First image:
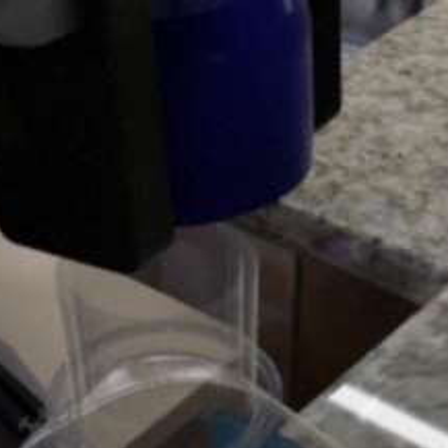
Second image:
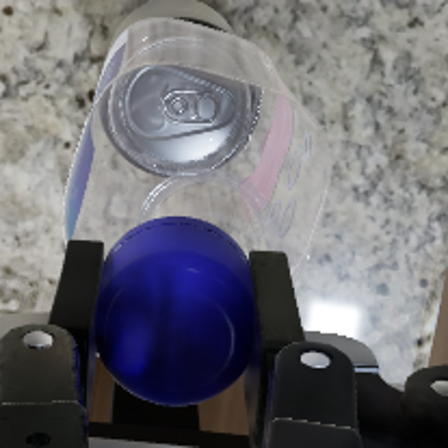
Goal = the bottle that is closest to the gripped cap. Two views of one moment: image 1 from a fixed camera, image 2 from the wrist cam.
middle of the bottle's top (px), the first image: [155, 265]
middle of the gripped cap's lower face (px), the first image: [184, 165]
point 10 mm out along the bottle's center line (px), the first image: [151, 193]
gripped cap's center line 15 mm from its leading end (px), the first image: [175, 39]
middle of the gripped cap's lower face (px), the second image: [176, 289]
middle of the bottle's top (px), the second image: [209, 271]
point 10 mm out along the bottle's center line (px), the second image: [212, 289]
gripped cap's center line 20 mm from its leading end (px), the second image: [175, 338]
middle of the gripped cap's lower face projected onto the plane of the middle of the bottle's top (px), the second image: [175, 271]
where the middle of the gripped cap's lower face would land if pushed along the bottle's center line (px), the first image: [186, 236]
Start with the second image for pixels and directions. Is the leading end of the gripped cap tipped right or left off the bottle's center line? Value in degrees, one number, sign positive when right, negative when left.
2
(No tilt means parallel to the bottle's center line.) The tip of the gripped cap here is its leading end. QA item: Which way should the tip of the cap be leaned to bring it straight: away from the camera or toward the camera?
The tip should be leaned 3° away from the camera.
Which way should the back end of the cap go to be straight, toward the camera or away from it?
Toward the camera, by 3°.
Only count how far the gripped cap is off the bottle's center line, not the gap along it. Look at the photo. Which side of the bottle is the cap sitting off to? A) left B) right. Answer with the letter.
A
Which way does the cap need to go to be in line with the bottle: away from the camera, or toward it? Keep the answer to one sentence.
It needs to go away from the camera.
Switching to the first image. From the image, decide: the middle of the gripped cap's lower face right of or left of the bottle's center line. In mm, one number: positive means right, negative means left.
4
